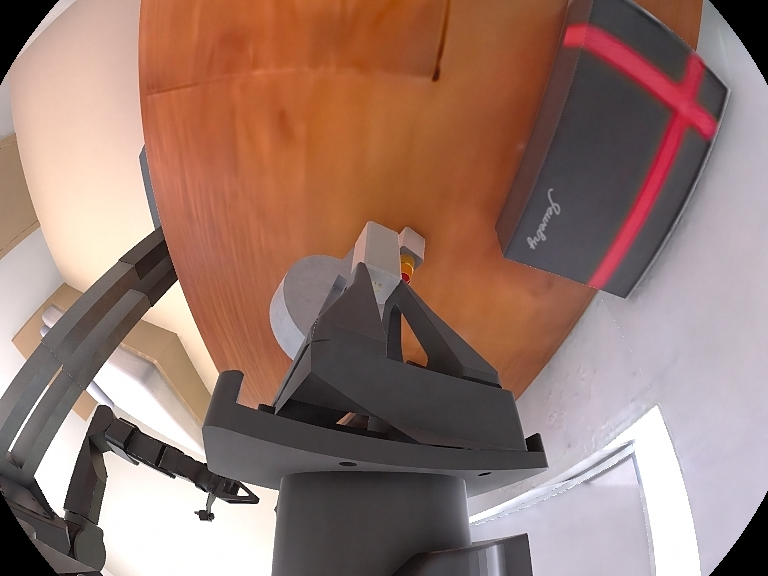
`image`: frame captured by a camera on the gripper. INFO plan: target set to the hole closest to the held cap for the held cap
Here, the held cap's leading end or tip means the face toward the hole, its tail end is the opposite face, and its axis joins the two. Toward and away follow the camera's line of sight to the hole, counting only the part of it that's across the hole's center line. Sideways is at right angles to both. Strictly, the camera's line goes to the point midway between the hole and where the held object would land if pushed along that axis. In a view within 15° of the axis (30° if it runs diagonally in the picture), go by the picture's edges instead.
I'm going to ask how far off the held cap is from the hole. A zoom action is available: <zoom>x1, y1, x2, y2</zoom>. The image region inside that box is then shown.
<zoom>270, 180, 450, 360</zoom>
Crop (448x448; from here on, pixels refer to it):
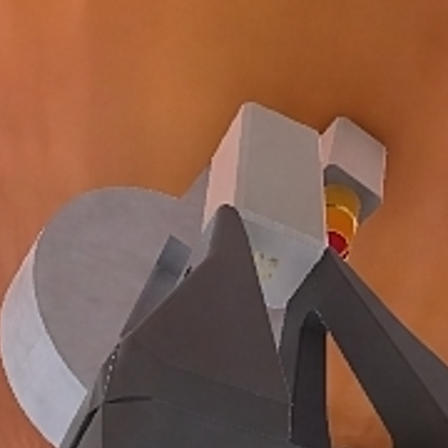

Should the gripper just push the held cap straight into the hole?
Not yet. Swing the held cap's tail end 8° right, pivoting on its leading end. Twist it 10° clockwise, as seen from its tail end. Shift the held cap 0.7 mm right and 5.9 mm to the far side. Then guide it straight in.

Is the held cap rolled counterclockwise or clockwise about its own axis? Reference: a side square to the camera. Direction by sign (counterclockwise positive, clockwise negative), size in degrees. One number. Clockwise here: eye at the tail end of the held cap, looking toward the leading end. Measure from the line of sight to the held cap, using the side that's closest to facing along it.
+18
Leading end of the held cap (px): [242, 233]
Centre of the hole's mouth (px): [181, 306]
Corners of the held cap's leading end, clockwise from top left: [209, 164], [282, 195], [281, 315], [192, 282]
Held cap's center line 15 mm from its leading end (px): [272, 188]
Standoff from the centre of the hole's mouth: 35.5 mm
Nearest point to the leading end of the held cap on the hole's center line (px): [254, 225]
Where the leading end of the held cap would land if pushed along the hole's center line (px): [169, 315]
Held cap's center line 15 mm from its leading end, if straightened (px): [279, 193]
